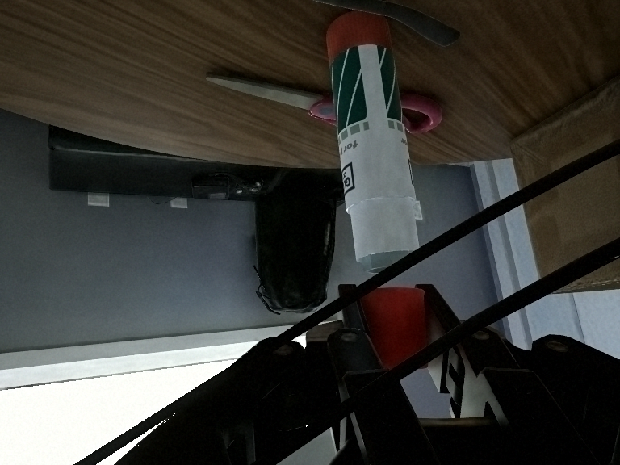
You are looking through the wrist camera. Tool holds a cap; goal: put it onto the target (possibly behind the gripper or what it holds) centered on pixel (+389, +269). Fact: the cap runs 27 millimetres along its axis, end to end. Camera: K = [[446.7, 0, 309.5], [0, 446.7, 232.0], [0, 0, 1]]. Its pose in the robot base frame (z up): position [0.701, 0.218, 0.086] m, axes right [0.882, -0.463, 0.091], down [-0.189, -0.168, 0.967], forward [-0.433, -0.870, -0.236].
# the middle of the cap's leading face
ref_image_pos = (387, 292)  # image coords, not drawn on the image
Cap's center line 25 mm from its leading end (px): (391, 363)
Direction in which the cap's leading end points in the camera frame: [-0.01, -0.97, 0.26]
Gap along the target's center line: 8.2 mm
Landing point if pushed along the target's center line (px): (384, 270)
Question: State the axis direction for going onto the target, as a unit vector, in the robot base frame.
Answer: [0.00, 0.00, -1.00]
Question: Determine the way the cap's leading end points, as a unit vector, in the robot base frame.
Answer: [0.06, -0.06, -1.00]
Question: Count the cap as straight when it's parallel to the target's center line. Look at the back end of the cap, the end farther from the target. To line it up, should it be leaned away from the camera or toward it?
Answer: Away
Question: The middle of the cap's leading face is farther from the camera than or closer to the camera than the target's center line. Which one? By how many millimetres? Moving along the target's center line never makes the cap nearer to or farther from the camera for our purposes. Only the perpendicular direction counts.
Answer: Unclear from this view: somewhere between 6.0 mm closer and 6.0 mm farther. A closer look or another angle would help.
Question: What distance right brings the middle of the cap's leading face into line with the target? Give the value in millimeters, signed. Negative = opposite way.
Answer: 1.8
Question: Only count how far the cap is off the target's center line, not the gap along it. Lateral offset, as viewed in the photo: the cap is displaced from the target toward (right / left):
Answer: Left
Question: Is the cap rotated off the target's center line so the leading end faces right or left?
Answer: Right
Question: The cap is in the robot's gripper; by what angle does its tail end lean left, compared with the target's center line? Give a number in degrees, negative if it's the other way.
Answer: 4.1
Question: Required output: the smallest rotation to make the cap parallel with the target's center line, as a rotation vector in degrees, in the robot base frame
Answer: [3, 3, 0]
